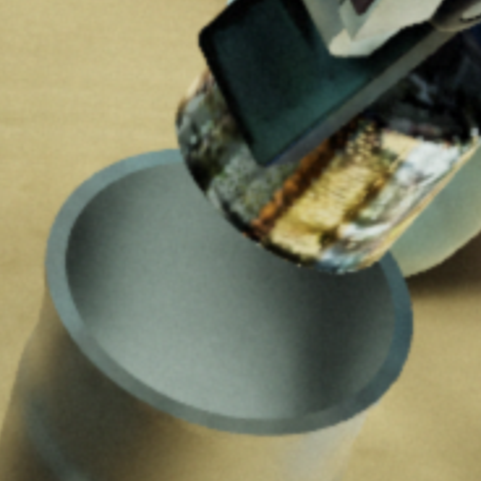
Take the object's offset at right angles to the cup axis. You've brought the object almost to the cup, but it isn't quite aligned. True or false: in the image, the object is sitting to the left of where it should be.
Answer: False

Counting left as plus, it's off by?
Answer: -1 mm

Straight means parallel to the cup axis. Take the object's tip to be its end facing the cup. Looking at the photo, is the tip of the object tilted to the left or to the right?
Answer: To the left.

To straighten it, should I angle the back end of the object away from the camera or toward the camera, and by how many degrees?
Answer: Toward the camera, 6.0 degrees

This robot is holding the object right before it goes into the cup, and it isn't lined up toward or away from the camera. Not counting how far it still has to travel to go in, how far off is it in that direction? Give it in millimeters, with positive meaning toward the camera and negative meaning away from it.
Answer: -3 mm
